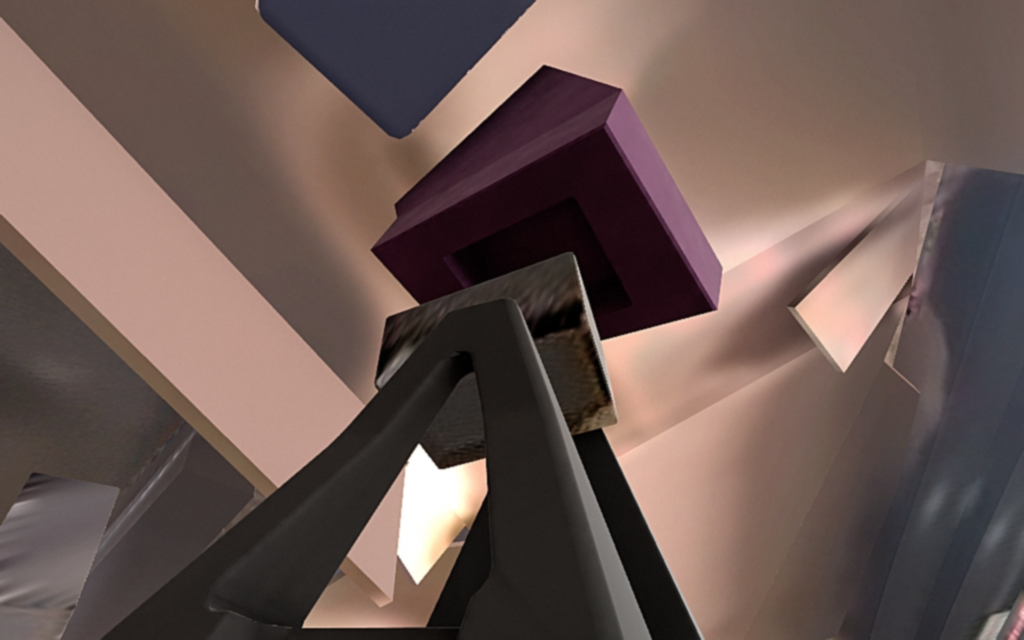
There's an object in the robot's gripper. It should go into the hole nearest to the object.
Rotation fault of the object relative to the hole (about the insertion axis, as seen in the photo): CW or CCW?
CW
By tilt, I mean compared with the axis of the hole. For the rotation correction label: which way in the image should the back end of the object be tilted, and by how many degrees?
Left, 18°
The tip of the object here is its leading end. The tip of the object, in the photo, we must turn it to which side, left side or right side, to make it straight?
right
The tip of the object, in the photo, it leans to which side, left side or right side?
left
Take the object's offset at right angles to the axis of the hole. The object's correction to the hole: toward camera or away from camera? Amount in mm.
Away from camera, 6 mm.
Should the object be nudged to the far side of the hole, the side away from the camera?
Yes
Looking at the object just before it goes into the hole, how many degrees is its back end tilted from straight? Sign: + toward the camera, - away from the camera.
+9°
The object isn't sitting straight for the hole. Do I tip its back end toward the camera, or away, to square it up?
Away
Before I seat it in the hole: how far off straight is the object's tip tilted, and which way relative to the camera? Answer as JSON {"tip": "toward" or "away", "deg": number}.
{"tip": "away", "deg": 9}
